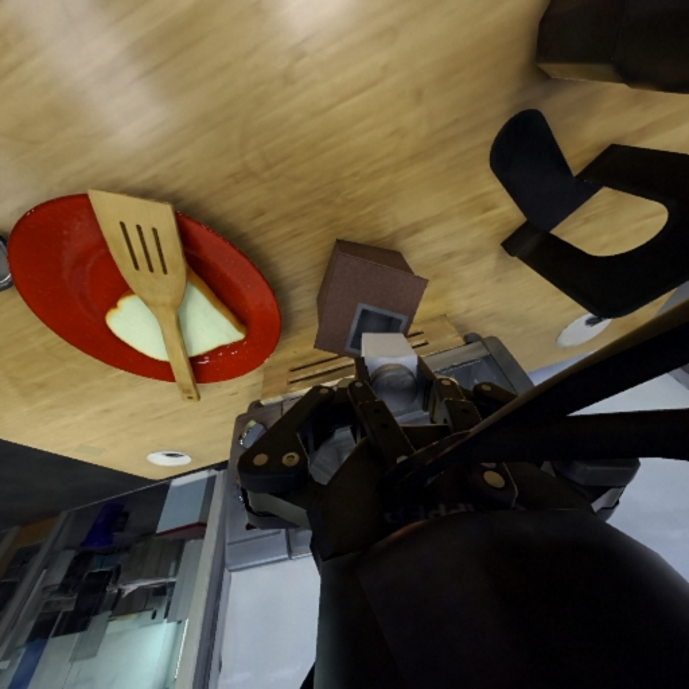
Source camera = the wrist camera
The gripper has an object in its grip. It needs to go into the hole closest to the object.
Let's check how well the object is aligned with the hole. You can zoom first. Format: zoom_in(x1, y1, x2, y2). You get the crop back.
zoom_in(290, 300, 440, 450)
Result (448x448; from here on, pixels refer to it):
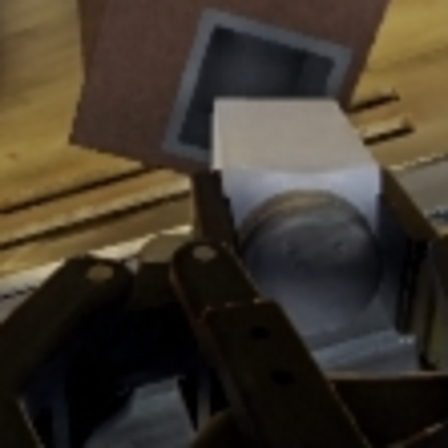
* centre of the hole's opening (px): (254, 101)
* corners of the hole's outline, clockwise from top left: (214, 24), (335, 59), (292, 172), (177, 141)
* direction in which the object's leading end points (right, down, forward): [0.02, -0.34, 0.94]
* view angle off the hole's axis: 20°
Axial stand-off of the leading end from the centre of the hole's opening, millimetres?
Unclear at this size: roughly 13 to 37 mm. A closer look would settle it.
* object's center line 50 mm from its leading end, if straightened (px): (298, 242)
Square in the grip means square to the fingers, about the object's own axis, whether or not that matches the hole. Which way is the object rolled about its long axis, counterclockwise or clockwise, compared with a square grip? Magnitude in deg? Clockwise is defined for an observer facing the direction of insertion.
0°
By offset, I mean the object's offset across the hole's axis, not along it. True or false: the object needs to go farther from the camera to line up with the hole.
False
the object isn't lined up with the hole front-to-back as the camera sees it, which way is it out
back, away from the camera
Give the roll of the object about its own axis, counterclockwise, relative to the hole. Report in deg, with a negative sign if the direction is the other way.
16
